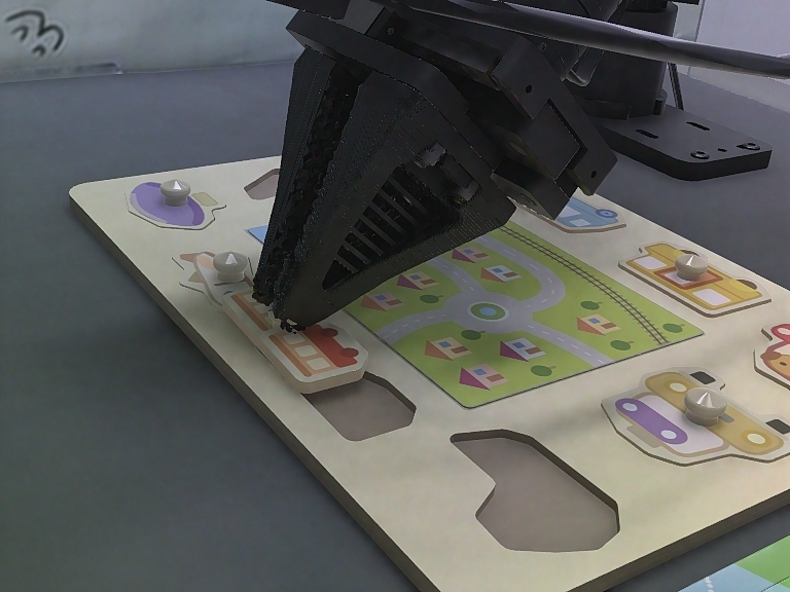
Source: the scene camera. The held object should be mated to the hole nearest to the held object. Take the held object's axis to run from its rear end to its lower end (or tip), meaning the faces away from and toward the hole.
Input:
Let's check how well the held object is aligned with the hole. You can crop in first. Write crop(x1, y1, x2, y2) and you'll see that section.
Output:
crop(80, 140, 470, 530)
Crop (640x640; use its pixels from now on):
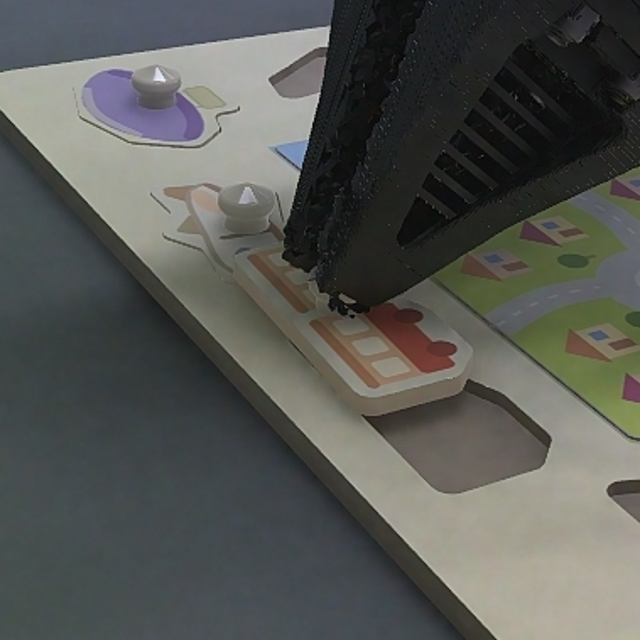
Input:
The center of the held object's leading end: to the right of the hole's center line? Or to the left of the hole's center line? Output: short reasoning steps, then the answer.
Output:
Lower end at (351, 323), hole at (419, 391)
Gap along the axis ≈ 1.8 mm
Pushed straight in, it lands at (351, 331)
Its miss has a component of 71.3 px to the left
Scale that way ≈ 5.24 px/mm
Offset = 71.3 / 5.24 = 13.6 mm
Answer: Left
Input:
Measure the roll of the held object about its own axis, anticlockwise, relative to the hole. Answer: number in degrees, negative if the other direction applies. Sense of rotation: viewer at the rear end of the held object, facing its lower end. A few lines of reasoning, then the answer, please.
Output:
Across its lower end, its midline runs from (288, 338) to (412, 309)
Matched to the hole, that would run from (289, 339) to (411, 308)
So it's rolled about 1° clockwise
Answer: -1
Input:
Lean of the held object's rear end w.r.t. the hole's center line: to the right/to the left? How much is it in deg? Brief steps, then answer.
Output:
Lower end at (351, 323)
10 mm back along its center line: (353, 279)
If it were straight, that would be at (353, 278)
The difference has a component of 0.6 px to the left
At about 5.2 px/mm, that's 0.6 / 5.2 = 0.1 mm
Its rear end leans asin(0.1 / 10) = 1° that way, so its lower end points to the right
Answer: 1° left
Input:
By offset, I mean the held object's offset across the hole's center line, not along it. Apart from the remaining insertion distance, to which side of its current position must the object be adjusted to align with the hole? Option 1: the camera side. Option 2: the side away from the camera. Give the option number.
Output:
1
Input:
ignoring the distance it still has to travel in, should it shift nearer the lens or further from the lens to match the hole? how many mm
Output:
nearer the lens, 20.9 mm
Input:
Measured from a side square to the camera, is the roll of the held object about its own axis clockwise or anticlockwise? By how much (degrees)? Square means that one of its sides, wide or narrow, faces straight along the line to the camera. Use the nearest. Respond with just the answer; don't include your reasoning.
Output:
27° anticlockwise
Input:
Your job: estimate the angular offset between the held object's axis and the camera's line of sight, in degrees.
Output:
60
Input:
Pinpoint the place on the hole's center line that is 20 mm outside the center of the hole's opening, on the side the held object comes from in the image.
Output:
(425, 297)
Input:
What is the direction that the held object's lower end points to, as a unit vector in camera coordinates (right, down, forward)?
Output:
[-0.07, 0.88, 0.46]
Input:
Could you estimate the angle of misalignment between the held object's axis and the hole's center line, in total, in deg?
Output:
1
